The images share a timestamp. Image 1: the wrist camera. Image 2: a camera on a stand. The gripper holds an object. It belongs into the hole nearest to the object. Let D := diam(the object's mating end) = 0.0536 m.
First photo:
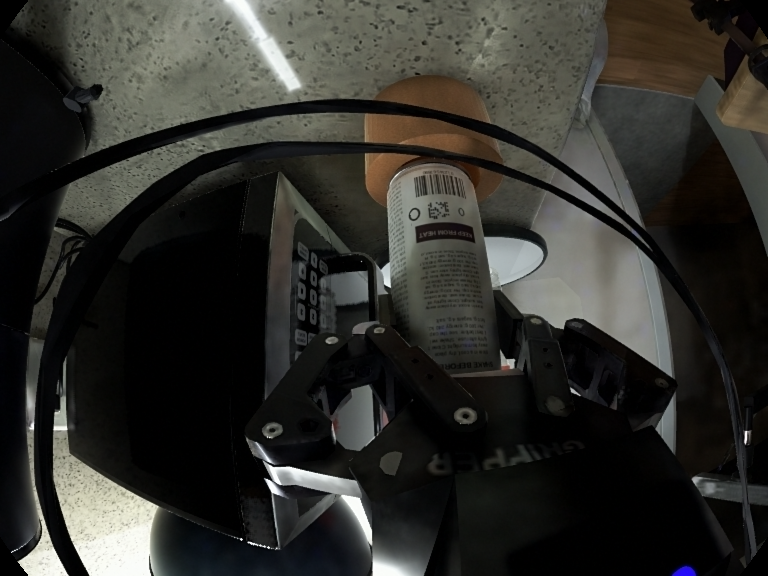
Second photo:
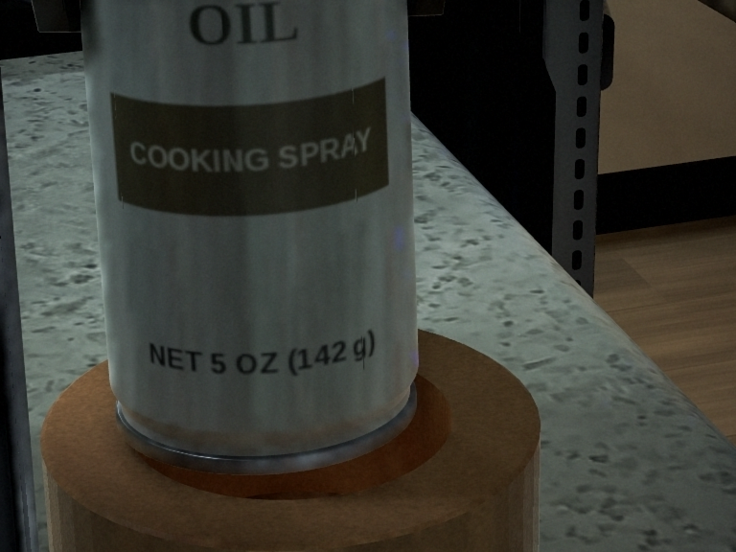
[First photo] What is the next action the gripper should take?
Swing the object's rear end 3.6° away from the camera, pivoting on its leading end. Shift the object 0.004 m right. Then slide it straight in.
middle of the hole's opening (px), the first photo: (436, 182)
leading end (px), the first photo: (429, 186)
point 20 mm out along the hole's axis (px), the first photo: (439, 209)
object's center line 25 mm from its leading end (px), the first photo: (433, 219)
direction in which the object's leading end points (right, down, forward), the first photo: [-0.03, -0.94, 0.33]
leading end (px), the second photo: (266, 411)
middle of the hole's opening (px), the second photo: (290, 419)
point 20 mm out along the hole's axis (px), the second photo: (287, 316)
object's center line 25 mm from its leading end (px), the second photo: (259, 277)
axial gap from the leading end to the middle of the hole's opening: 0.002 m
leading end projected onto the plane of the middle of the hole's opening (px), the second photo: (267, 423)
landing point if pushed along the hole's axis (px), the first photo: (429, 183)
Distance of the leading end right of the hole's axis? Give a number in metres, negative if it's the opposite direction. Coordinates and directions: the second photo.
-0.004
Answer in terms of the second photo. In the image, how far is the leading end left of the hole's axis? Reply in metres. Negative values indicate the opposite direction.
0.004
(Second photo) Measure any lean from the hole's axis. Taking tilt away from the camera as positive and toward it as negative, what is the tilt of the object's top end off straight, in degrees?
+3.5°
